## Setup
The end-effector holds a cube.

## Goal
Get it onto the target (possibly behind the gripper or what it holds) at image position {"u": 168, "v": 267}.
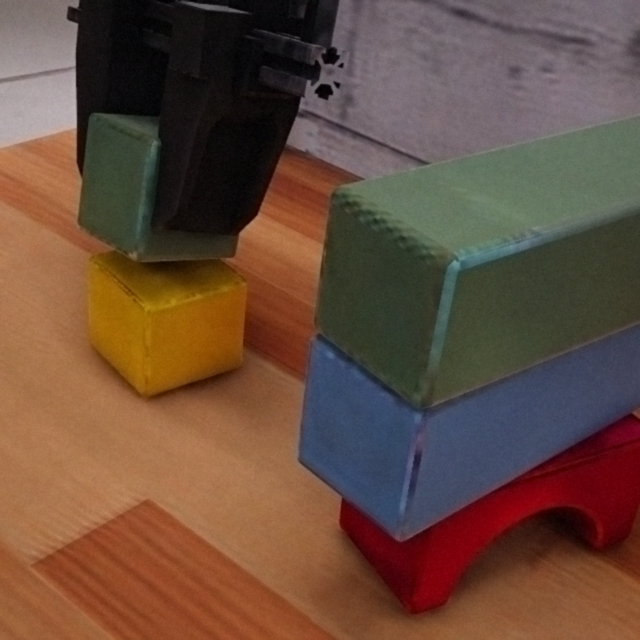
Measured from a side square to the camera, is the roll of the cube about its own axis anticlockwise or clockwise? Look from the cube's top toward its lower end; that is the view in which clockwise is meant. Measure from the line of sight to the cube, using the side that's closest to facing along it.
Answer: Anticlockwise

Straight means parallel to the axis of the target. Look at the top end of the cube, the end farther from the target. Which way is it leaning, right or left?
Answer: Right

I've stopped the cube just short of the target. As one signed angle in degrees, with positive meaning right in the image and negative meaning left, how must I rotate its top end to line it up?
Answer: -6°

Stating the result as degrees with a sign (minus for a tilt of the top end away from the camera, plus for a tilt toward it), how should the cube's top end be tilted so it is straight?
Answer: +13°
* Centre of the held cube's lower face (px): x=156, y=244
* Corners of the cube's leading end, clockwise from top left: x=73, y=229, x=173, y=227, x=238, y=259, x=136, y=264
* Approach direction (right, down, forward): [-0.10, 0.85, 0.52]
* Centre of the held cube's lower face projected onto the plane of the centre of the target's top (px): x=155, y=266
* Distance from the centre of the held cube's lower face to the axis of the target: 3.1 mm
